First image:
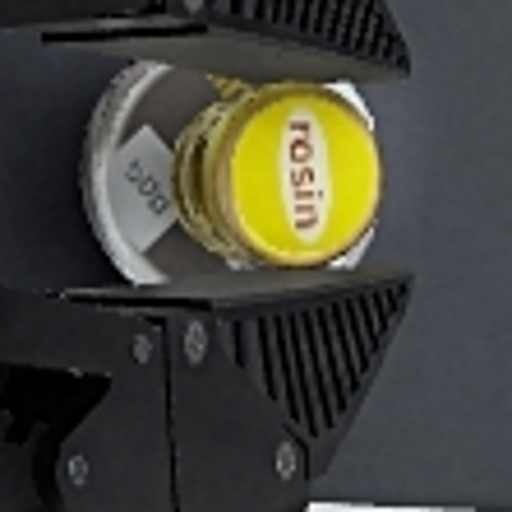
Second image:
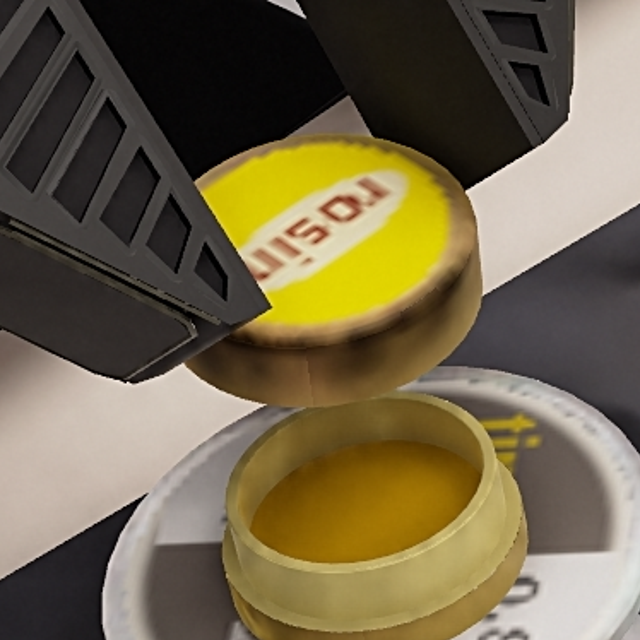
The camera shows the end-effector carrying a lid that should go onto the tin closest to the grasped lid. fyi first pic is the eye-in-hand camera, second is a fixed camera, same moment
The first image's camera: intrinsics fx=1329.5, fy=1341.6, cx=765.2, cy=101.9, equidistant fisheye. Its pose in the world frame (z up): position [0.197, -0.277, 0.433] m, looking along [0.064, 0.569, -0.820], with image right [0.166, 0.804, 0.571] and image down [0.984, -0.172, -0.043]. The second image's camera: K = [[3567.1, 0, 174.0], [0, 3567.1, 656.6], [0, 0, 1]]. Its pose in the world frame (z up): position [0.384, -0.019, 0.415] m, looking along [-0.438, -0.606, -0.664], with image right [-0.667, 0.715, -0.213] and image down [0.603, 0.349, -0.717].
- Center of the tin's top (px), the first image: [258, 178]
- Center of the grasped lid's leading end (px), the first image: [286, 175]
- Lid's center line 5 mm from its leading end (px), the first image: [297, 175]
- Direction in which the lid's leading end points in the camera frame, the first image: [-0.65, 0.06, 0.75]
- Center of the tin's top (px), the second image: [359, 477]
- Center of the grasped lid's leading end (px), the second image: [322, 296]
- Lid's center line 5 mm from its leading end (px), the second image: [316, 256]
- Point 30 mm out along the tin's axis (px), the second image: [301, 232]
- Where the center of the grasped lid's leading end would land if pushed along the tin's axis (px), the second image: [363, 473]
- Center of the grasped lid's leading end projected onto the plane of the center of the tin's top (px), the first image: [257, 174]
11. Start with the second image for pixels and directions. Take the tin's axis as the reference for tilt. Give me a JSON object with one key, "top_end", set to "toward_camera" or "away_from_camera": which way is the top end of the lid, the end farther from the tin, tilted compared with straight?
{"top_end": "toward_camera"}
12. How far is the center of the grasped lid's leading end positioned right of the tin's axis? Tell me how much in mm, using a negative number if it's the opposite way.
+0.5
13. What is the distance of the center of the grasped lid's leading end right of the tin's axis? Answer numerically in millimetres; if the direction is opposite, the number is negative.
+0.5
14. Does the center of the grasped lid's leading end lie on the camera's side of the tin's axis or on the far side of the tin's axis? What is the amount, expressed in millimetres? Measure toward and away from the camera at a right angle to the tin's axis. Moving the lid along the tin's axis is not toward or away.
0.5 mm to the far side
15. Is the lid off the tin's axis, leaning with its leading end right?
No
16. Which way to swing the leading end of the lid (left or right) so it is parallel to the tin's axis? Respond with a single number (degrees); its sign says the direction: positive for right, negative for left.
+4
